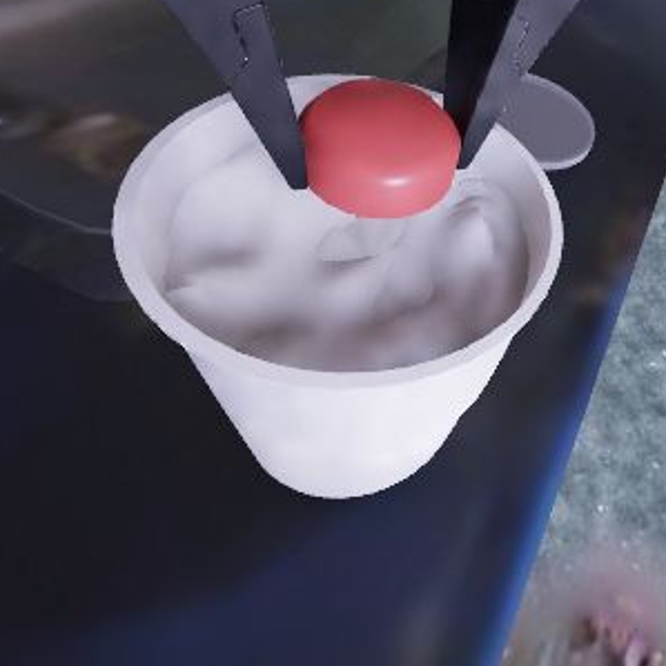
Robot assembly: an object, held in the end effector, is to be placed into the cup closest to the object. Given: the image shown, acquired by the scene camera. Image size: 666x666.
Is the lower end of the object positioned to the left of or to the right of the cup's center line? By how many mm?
1.3 mm right

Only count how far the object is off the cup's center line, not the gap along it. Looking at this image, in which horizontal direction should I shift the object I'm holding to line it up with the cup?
To the left.

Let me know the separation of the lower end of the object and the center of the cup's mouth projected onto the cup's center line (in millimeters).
3.6

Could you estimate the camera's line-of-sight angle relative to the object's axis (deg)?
45

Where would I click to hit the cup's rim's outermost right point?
(549,210)

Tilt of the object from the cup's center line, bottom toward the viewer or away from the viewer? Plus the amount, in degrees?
1° away

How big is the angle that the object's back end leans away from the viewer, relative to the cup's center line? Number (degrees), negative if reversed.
-1

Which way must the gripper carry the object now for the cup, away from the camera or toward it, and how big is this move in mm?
Toward the camera, 9.8 mm.

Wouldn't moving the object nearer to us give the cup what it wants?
Yes

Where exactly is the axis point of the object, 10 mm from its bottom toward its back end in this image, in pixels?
(382,137)

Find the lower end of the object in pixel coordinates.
(381,163)

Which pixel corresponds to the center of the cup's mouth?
(373,196)

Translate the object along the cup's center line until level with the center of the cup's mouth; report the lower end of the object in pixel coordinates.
(380,172)

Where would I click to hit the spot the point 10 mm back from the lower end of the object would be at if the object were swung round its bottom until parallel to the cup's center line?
(383,137)
